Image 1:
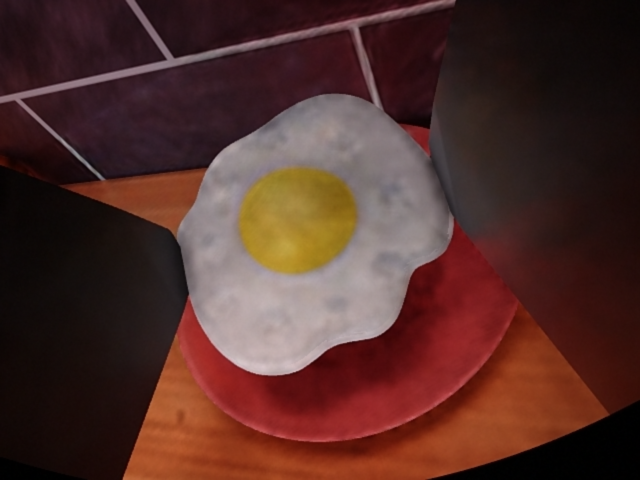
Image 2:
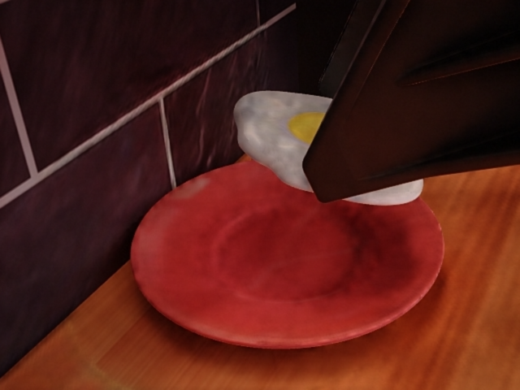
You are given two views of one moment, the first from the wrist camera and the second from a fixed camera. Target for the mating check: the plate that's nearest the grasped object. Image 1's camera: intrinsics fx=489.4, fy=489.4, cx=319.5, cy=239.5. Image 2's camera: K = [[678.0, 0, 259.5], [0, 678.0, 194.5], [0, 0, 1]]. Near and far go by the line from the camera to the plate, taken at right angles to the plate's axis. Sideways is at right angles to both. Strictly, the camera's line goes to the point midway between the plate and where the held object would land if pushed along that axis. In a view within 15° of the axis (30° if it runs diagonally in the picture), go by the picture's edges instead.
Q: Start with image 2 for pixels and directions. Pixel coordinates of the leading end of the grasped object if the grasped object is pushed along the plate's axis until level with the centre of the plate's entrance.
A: (324, 232)

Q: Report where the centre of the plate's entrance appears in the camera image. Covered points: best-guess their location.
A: (287, 231)

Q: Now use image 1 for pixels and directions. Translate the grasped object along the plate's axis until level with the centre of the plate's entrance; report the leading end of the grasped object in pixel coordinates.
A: (345, 289)

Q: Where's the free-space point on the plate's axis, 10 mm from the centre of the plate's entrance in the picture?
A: (325, 233)

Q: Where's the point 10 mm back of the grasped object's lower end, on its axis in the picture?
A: (294, 210)

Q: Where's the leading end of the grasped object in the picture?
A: (306, 228)

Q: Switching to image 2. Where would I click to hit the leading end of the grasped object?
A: (322, 151)

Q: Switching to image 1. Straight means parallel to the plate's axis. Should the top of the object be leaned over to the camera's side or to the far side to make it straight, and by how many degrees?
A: To the far side, 17 degrees.

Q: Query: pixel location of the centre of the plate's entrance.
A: (337, 254)

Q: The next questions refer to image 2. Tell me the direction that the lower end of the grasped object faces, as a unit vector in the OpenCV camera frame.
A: [-0.22, 0.83, 0.51]

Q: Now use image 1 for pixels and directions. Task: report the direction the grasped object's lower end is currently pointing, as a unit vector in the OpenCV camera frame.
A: [0.21, 0.31, 0.93]

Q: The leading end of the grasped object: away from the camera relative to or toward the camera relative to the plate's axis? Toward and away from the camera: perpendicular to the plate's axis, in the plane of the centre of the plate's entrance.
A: Toward

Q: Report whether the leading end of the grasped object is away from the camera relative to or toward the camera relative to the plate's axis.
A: Toward

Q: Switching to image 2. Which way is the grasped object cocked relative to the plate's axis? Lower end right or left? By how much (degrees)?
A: Left, 17°

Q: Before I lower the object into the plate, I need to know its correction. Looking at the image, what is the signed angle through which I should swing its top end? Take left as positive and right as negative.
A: 17°
